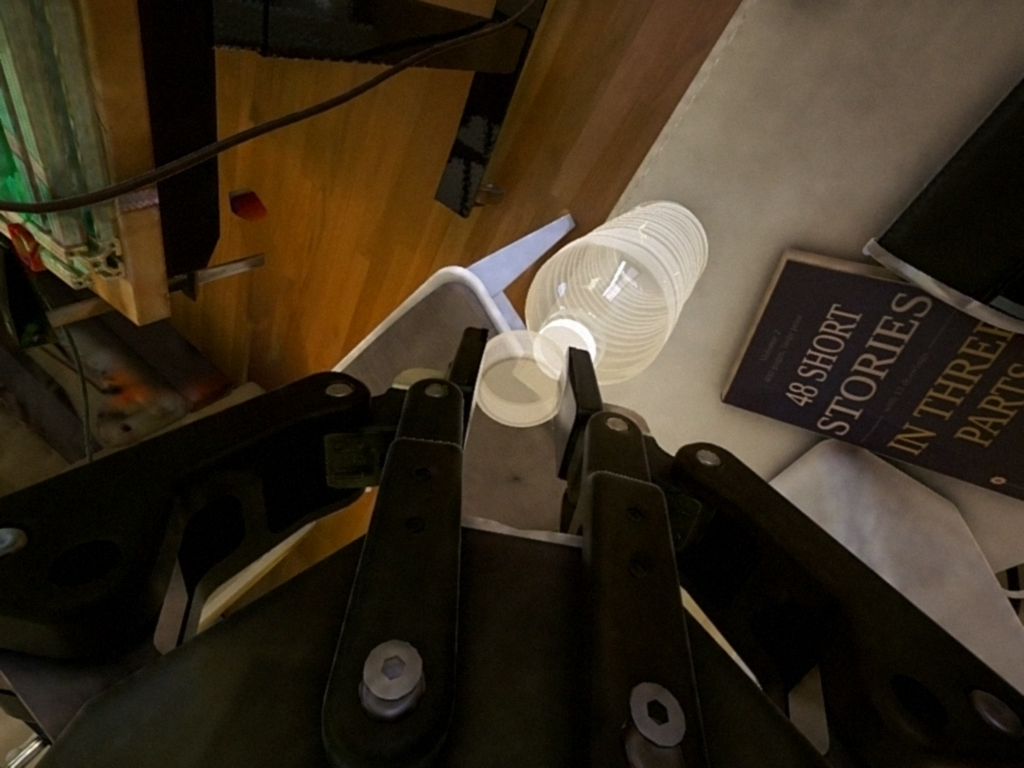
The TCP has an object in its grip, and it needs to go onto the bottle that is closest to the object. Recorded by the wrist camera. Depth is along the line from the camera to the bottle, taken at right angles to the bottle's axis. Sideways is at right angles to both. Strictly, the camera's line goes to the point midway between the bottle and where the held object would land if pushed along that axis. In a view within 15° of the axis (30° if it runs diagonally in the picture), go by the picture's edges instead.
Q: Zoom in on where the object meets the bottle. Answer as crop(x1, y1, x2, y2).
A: crop(440, 240, 630, 430)
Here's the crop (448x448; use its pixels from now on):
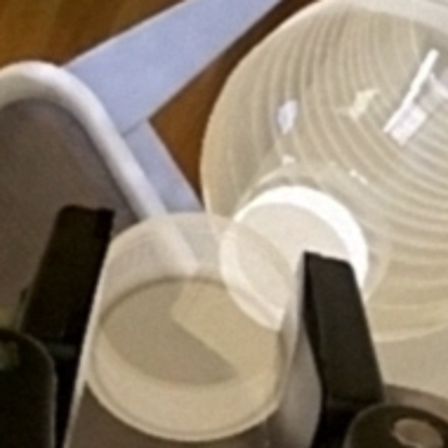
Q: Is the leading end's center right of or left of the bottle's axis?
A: left
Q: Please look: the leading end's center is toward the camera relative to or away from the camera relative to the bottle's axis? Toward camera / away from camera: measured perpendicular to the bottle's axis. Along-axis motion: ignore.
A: toward
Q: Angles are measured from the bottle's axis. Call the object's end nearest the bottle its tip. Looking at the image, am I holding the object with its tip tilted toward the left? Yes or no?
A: Yes
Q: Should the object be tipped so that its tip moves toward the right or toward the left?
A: Its tip should move toward the right.
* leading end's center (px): [192, 307]
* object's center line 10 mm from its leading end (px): [188, 353]
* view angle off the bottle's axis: 32°
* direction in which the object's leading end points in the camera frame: [0.07, -0.58, 0.81]
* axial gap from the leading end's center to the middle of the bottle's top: 28.2 mm
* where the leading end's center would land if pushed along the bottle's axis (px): [272, 228]
